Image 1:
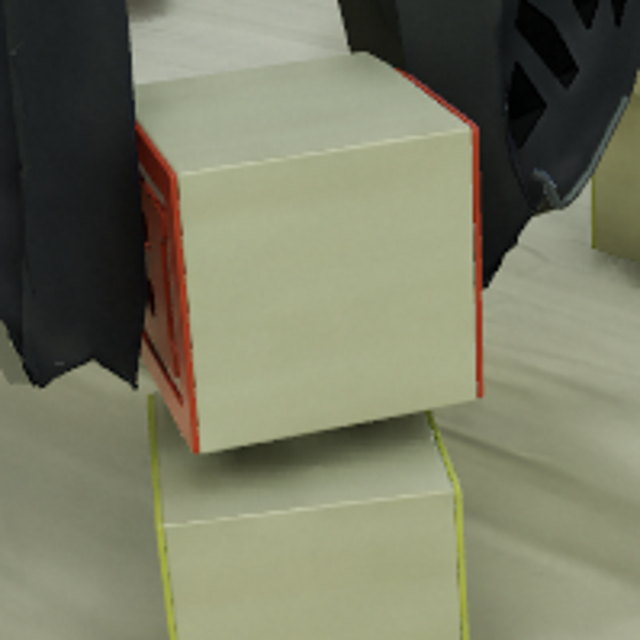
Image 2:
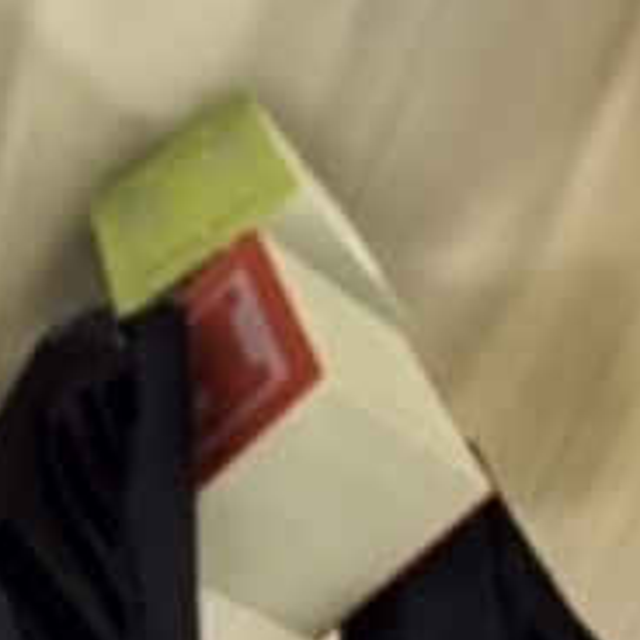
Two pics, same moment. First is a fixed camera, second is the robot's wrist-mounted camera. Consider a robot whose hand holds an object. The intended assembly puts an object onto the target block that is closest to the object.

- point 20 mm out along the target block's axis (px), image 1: [277, 260]
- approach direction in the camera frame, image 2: [-0.24, -0.51, 0.83]

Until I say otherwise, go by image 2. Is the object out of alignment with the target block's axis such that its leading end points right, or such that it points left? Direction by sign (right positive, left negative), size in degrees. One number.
+0.6

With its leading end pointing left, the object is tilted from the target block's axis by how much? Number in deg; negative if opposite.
-0.6

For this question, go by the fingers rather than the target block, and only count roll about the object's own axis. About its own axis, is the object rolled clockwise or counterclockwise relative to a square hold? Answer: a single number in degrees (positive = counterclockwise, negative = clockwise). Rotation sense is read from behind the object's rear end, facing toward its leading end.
-7.6
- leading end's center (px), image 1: [298, 368]

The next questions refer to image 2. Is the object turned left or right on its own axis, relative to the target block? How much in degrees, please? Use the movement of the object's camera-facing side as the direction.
left, 10.9°

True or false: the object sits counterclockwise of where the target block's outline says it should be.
True.
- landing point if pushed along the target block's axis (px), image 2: [244, 331]
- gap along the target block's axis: 6.0 mm
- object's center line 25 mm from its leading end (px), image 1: [285, 143]

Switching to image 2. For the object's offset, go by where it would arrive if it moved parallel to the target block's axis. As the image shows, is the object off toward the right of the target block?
No
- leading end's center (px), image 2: [255, 359]
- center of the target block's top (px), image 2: [271, 321]
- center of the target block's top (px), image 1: [293, 436]
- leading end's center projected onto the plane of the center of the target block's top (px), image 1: [303, 418]
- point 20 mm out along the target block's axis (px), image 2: [316, 421]

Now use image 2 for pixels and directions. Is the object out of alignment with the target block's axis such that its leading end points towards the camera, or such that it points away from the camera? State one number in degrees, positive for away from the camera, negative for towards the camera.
+1.2
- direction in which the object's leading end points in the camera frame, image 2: [-0.22, -0.49, 0.84]
